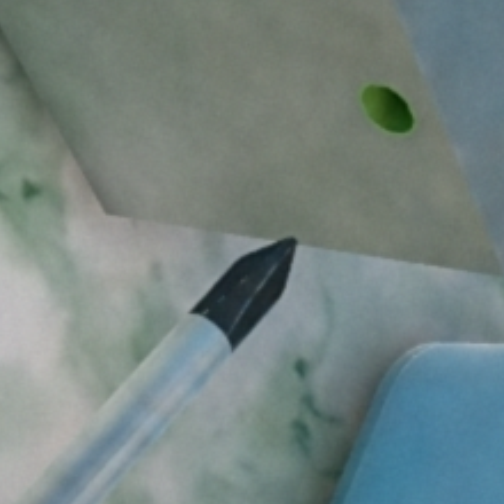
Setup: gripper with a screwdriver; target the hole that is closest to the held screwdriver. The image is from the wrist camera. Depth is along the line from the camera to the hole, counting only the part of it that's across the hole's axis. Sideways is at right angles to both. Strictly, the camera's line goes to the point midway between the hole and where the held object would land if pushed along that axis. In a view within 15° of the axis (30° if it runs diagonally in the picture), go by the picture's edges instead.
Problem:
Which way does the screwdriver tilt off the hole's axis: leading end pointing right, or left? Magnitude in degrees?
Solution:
Right, 1 degree

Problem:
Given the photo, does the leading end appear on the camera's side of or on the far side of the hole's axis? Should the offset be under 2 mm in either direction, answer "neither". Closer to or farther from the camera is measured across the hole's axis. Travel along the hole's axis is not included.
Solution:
Camera's side

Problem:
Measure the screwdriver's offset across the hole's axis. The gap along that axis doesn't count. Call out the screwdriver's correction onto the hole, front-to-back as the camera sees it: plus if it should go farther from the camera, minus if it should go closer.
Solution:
+3 mm

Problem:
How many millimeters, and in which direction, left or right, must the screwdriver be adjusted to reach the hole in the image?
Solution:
2 mm, left

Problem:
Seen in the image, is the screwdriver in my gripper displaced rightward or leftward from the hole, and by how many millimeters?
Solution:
Rightward, 2 mm
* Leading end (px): (293, 240)
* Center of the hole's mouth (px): (387, 109)
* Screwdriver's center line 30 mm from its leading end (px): (114, 439)
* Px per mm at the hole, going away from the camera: 5.3
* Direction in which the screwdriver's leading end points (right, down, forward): [0.61, -0.63, 0.48]
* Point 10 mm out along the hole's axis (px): (337, 165)
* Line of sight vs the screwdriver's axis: 58 degrees
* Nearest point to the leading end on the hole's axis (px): (269, 241)
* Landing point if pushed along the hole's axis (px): (411, 105)
